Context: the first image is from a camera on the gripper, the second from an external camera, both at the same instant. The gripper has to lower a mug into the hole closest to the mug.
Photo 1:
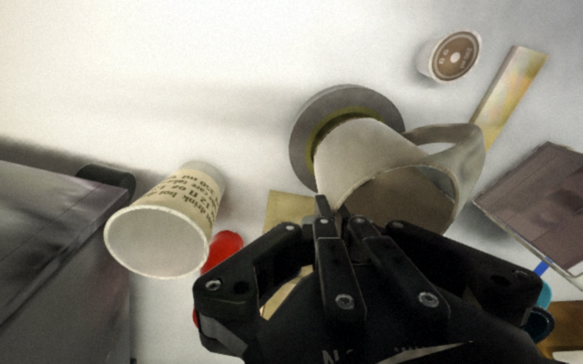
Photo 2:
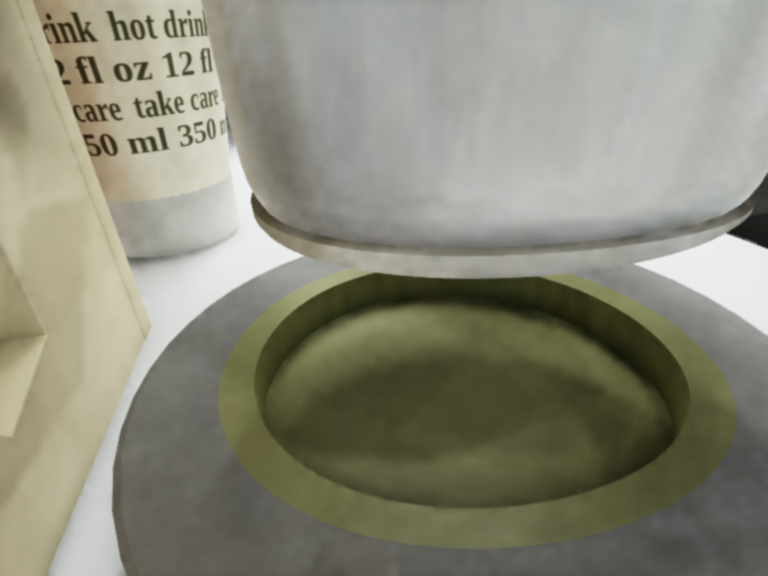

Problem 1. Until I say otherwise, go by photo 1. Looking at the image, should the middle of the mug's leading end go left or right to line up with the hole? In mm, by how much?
right, 3.0 mm

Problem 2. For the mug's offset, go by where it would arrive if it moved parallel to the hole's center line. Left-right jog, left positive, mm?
-3.0 mm

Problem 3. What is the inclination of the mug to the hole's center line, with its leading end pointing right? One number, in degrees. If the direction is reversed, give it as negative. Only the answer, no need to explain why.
-0.5

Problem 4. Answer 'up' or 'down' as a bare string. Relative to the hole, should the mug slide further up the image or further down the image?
down

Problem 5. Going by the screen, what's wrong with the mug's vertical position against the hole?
It's high

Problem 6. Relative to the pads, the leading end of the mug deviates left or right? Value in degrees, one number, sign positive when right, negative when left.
-0.3

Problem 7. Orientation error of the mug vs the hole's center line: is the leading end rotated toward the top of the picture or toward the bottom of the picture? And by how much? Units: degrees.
up, 1.4°

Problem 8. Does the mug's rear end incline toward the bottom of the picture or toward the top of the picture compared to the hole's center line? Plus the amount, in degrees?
down, 1.4°
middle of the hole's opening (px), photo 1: x=346, y=149
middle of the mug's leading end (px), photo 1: x=352, y=156
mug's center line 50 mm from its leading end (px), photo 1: x=368, y=181
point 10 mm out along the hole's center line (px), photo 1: x=349, y=152
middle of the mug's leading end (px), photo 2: x=481, y=183
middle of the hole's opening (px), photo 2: x=458, y=350
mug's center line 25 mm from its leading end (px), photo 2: x=488, y=28
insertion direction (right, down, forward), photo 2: [0.05, 0.87, 0.50]
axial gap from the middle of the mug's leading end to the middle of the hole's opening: 34.8 mm
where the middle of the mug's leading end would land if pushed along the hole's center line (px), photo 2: x=471, y=335
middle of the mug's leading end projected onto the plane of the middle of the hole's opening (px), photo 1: x=344, y=144

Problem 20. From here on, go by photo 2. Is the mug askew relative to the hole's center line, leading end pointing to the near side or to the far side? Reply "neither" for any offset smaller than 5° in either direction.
neither

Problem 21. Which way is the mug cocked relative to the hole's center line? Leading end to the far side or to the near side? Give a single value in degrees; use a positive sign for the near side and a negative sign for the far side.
-1.3
